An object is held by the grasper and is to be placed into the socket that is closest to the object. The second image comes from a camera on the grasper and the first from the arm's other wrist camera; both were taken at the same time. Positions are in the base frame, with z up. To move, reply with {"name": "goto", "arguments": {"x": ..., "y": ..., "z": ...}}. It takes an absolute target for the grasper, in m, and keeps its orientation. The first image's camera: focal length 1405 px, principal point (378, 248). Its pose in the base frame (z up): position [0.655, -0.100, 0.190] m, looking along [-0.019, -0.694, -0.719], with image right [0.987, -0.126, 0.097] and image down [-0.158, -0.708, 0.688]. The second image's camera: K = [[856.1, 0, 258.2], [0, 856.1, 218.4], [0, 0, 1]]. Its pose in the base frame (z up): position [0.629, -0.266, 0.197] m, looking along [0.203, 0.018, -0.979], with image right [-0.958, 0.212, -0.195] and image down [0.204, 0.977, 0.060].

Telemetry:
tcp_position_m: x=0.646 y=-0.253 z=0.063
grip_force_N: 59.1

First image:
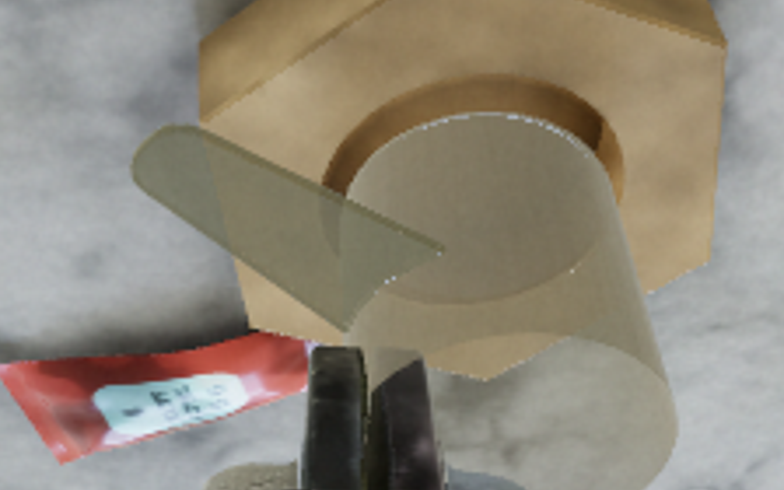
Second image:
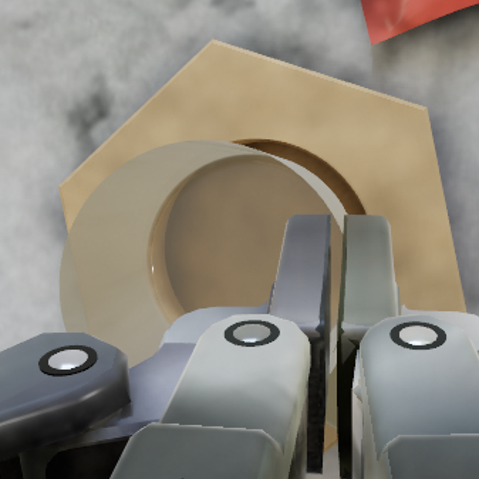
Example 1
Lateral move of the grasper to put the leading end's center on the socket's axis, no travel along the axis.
{"name": "goto", "arguments": {"x": 0.646, "y": -0.253, "z": 0.063}}
